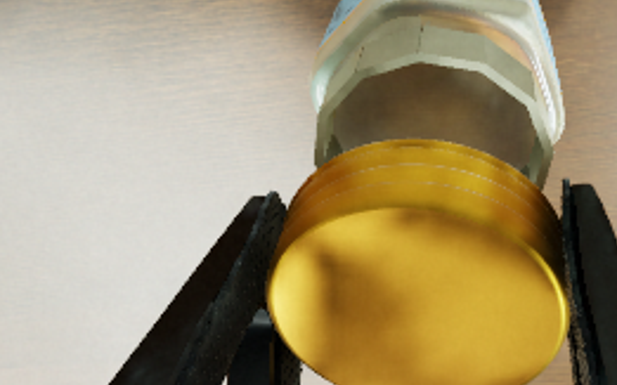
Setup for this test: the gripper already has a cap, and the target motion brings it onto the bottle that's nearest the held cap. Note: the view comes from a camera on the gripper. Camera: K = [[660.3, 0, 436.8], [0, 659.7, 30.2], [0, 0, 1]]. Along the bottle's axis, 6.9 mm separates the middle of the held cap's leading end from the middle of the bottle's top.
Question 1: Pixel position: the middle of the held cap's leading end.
[423, 251]
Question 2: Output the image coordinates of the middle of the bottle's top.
[431, 157]
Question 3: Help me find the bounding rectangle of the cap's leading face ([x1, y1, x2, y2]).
[284, 136, 567, 345]
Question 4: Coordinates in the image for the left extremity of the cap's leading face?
[284, 234]
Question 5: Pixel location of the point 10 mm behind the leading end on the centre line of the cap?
[416, 308]
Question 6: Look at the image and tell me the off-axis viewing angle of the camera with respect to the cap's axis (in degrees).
46
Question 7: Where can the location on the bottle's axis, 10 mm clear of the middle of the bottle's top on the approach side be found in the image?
[427, 205]
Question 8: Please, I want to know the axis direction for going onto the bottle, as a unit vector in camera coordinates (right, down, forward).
[0.05, -0.46, 0.89]
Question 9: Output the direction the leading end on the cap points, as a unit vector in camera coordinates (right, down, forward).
[0.08, -0.46, 0.88]
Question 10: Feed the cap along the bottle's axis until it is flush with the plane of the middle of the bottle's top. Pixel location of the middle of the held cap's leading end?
[426, 217]
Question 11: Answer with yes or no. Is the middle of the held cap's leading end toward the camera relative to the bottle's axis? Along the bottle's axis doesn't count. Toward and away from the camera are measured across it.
no
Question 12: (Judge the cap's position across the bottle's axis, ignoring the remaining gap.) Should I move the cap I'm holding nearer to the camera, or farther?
I should move it nearer.
